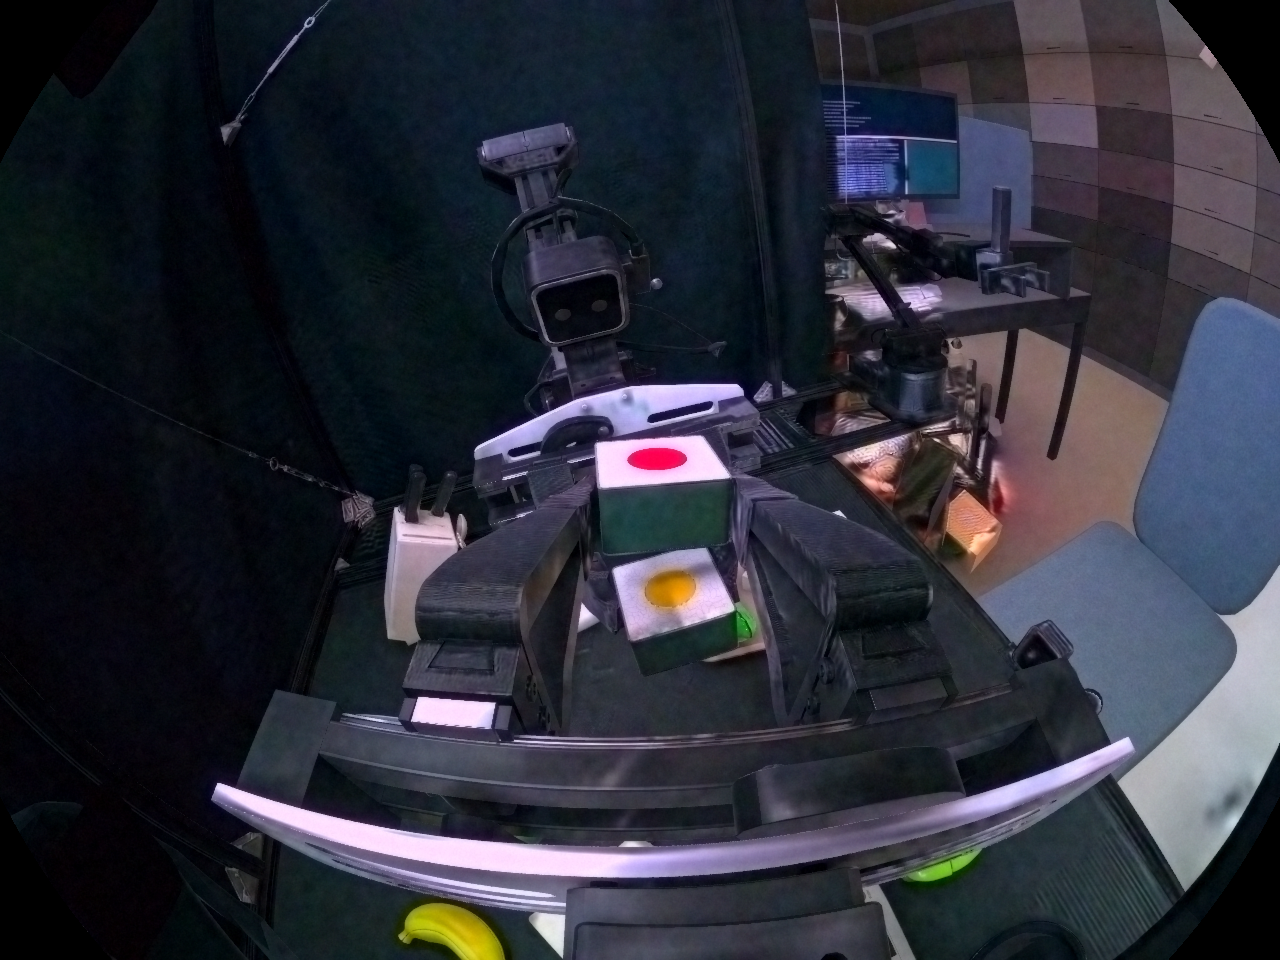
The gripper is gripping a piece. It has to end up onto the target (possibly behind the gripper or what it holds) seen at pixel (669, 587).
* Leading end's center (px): (658, 521)
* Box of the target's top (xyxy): [609, 540, 739, 643]
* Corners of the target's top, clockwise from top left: (609, 566), (704, 540), (739, 611), (628, 643)
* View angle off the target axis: 44 deg
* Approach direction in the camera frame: [0.17, 0.82, 0.55]
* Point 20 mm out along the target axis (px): (661, 546)
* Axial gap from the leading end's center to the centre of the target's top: 27.7 mm
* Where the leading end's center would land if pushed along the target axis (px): (669, 580)
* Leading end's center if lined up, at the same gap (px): (658, 528)

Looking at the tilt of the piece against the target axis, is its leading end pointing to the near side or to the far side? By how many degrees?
9 deg to the near side

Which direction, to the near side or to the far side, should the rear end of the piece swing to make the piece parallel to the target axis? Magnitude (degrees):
9 deg to the near side

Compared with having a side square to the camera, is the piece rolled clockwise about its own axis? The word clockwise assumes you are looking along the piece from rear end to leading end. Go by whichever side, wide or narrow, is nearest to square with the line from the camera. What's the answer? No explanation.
No

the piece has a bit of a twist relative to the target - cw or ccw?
cw

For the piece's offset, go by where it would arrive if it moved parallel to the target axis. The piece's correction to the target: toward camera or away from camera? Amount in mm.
Toward camera, 3.6 mm.

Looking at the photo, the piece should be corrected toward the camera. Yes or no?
Yes

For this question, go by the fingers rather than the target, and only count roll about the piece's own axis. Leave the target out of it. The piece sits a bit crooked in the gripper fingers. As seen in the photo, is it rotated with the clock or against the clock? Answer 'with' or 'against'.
against

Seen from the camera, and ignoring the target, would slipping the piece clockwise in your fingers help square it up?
Yes
